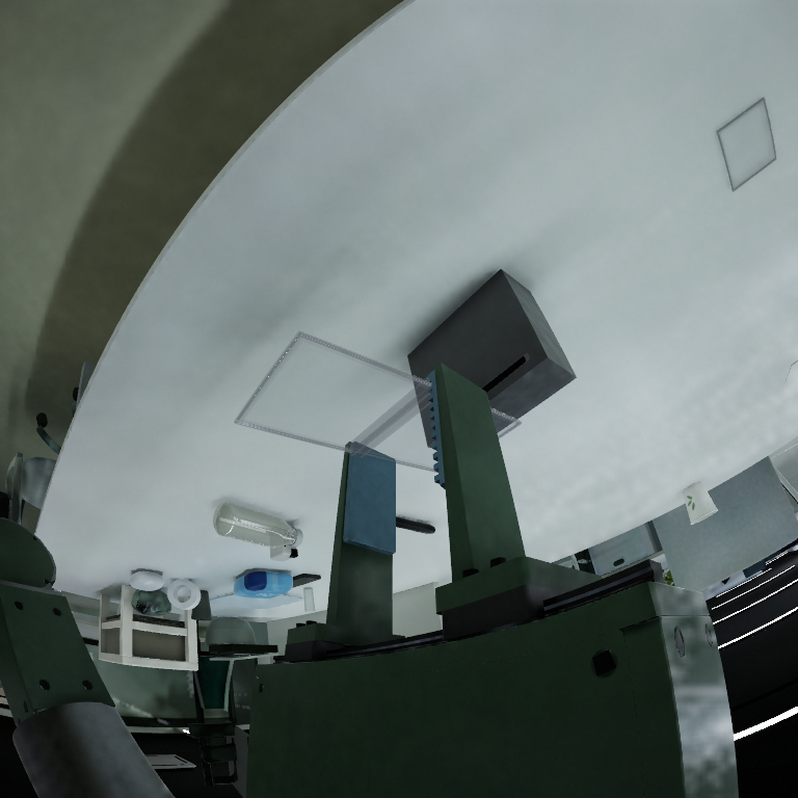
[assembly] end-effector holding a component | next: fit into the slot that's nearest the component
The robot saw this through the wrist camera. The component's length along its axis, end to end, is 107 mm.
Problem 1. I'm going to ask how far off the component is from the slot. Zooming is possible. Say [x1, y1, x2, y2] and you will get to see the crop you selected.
[220, 250, 630, 660]
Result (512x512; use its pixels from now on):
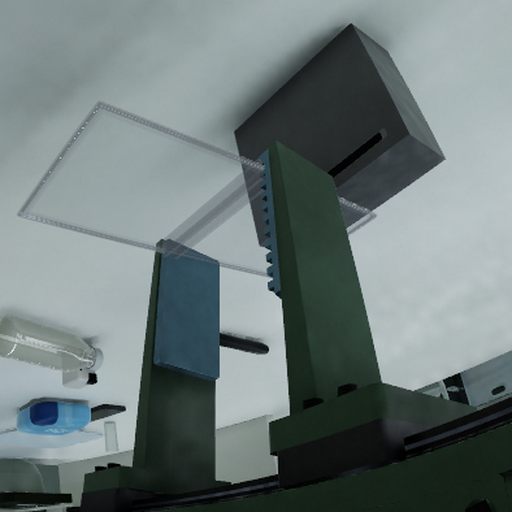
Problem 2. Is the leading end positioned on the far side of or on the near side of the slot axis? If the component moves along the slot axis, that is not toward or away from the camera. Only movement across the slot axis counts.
Near side
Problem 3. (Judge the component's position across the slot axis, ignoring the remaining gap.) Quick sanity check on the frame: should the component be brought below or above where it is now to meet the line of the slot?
Above
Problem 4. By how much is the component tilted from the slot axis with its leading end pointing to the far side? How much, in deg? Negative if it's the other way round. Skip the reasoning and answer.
1.5
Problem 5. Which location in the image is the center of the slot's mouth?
(332,173)
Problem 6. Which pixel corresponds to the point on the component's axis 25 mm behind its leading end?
(279,237)
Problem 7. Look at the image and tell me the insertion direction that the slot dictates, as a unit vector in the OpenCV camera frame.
[0.77, 0.27, 0.58]
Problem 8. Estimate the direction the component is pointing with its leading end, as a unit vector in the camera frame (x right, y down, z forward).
[0.76, 0.26, 0.60]
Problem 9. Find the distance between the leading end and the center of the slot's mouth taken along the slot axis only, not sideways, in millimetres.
6.2 mm
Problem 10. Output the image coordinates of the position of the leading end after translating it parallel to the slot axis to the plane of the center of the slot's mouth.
(335,252)
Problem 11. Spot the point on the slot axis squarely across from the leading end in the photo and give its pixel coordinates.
(322,168)
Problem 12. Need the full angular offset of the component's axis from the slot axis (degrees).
1.6°
